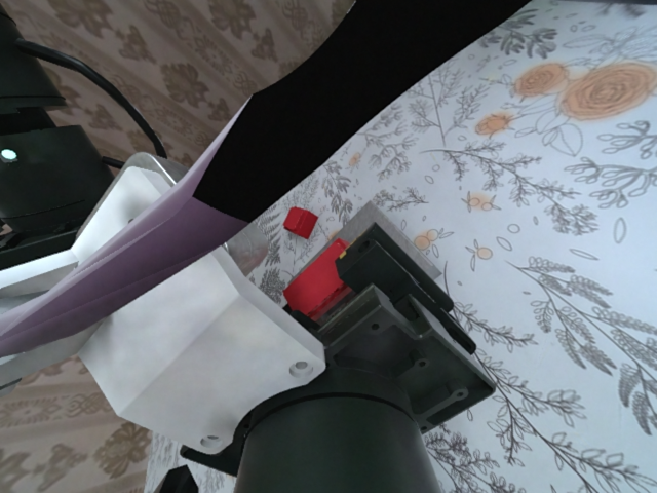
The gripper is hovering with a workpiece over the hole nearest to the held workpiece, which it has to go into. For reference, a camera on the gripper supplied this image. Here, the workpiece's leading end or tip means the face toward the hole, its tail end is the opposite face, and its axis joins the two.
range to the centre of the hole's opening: 19.0 cm
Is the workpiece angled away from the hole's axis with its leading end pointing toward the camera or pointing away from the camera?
away
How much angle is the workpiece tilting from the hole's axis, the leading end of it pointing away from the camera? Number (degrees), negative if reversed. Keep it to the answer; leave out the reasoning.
16.3
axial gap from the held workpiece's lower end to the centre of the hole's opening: 12.8 mm
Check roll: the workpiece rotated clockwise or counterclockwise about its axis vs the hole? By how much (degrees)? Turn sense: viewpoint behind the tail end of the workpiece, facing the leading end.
counterclockwise, 0.6°
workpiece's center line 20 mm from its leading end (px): (319, 282)
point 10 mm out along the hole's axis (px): (333, 280)
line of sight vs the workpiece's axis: 25.4°
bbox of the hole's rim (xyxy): [309, 244, 379, 321]
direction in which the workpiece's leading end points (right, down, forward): [0.44, 0.14, 0.89]
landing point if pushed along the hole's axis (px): (340, 285)
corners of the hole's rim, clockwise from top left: (309, 291), (358, 244), (379, 272), (322, 321)
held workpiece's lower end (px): (331, 281)
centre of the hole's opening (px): (340, 282)
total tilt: 18.0°
